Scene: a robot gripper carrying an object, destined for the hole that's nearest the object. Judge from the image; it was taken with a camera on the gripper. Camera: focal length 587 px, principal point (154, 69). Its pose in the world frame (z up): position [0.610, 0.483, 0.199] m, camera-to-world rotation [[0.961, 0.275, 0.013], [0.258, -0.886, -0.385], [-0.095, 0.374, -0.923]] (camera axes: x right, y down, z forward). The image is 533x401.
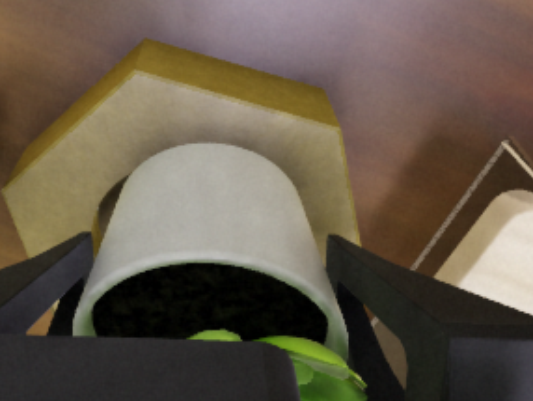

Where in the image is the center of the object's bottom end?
(208, 212)

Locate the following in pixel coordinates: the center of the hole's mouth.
(185, 244)

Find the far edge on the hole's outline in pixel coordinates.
(183, 317)

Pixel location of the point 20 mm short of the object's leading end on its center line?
(208, 259)

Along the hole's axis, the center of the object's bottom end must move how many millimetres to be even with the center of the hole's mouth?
5 mm

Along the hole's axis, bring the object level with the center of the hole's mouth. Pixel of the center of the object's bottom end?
(208, 203)

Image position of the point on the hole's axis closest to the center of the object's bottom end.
(185, 254)

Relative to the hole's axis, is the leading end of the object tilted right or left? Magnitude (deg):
0.5° left

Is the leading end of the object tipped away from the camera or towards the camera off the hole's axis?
towards

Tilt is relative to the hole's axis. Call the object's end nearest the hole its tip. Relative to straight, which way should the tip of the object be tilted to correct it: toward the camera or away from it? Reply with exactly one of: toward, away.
away

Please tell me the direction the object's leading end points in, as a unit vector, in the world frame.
[-0.04, 0.13, -0.99]

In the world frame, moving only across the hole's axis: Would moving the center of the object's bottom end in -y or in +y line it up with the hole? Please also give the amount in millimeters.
19 mm -y

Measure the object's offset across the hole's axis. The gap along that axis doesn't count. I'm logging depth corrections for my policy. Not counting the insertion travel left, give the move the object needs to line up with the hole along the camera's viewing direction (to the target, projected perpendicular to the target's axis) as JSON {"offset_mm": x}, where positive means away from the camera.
{"offset_mm": 18}

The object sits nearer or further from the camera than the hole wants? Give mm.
Nearer, 18 mm.

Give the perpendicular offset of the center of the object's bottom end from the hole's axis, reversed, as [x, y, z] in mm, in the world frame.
[-2.6, -18.8, 0.0]
